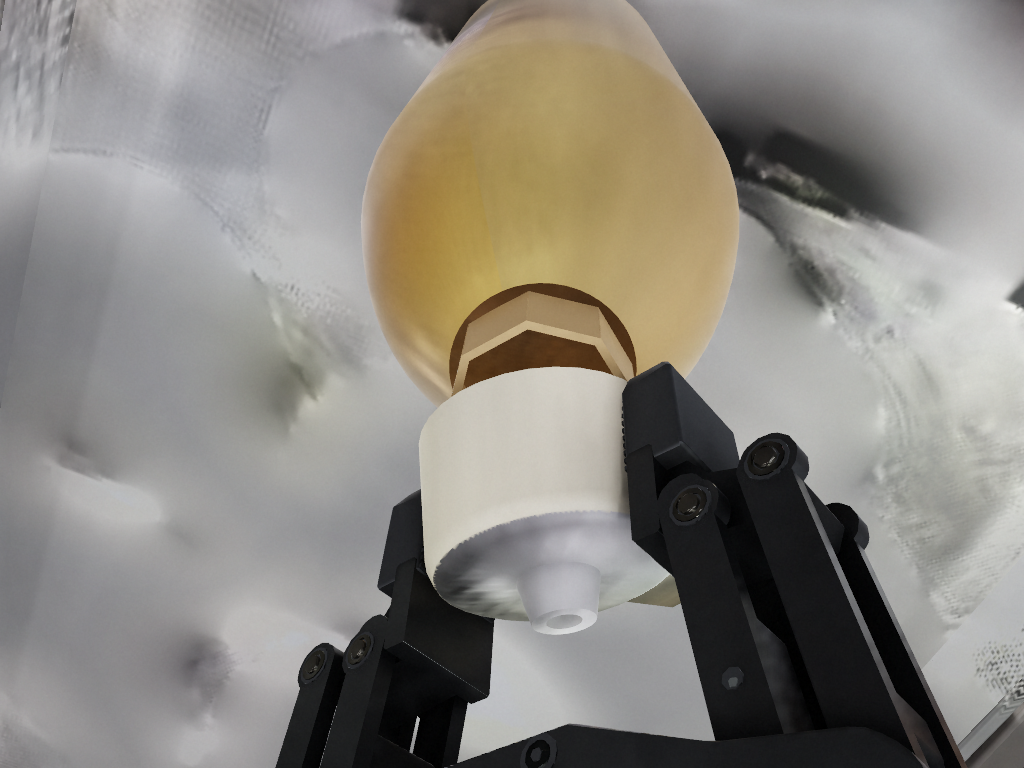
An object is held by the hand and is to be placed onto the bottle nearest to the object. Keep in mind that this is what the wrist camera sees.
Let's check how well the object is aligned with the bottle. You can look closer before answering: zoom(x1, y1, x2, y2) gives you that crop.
zoom(340, 150, 780, 590)
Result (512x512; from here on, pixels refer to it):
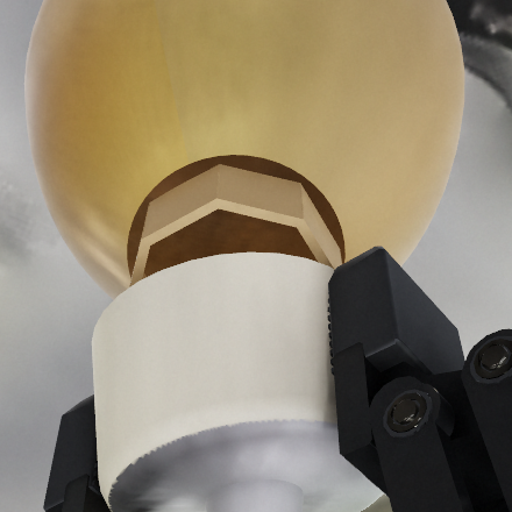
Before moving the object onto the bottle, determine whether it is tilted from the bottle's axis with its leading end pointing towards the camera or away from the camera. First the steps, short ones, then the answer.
If it were straight, the object would be seen about 30° from end-on
It's seen about 57° from end-on
Its back end leans 57 - 30 = 27° away from the camera, so its leading end points towards the camera
Answer: towards
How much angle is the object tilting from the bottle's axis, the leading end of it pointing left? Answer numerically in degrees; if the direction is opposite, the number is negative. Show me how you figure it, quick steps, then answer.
Leading end at (230, 329)
20 mm back along its center line: (247, 465)
If it were straight, that would be at (226, 415)
The difference has a component of 24.3 px right
At about 8.35 px/mm, that's 24.3 / 8.35 = 2.9 mm
Its back end leans asin(2.9 / 20) = 8° that way, so its leading end points left
Answer: 8
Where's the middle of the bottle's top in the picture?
(233, 301)
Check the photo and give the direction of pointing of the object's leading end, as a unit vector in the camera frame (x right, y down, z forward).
[-0.09, -0.80, 0.60]
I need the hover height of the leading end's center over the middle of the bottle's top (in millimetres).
8.3 mm
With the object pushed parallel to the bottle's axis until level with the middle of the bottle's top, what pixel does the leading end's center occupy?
(231, 300)
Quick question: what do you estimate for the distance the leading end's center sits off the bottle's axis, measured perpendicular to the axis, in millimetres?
0.3 mm
